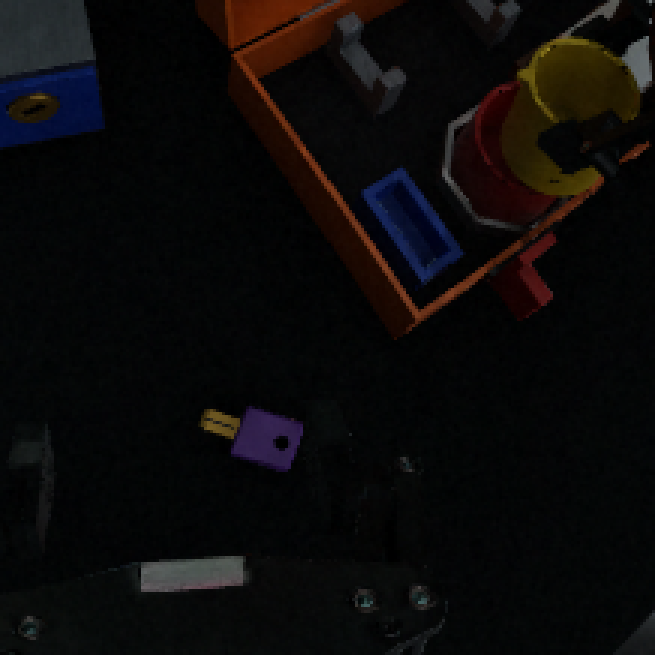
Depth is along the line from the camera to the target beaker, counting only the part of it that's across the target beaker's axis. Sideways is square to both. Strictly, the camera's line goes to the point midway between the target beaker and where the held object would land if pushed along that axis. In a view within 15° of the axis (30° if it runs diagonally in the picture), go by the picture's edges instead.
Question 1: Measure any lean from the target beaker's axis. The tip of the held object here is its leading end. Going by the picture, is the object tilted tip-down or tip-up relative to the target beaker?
tip-down

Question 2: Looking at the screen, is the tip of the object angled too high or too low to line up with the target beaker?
Too low

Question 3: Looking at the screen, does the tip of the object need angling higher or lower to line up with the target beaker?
Higher

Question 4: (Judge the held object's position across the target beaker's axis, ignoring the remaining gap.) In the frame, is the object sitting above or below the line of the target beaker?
Below

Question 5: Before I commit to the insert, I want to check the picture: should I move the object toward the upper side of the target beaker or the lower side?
Move it toward the upper side in the picture.

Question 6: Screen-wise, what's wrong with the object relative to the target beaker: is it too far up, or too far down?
It's too far down on the screen.
